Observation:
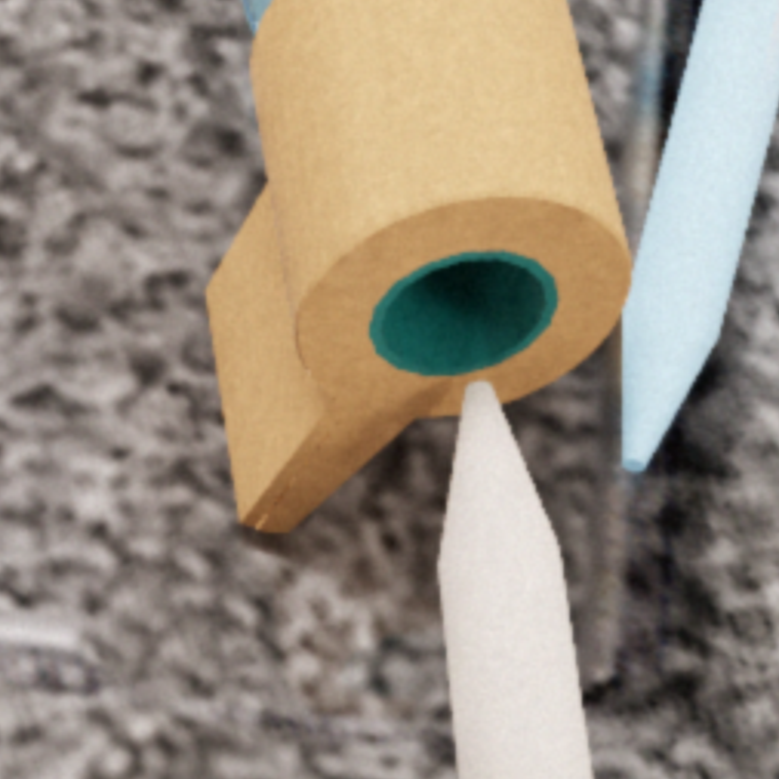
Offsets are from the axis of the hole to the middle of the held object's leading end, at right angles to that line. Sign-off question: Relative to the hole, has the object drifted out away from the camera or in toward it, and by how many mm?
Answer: Out away from the camera, 8 mm

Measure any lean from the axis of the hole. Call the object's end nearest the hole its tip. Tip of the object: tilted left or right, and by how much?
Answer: Right by 4.1°

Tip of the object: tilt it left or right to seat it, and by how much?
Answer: Left by 4.1°

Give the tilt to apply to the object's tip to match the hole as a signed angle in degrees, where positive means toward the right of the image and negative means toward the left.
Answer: -4.1°
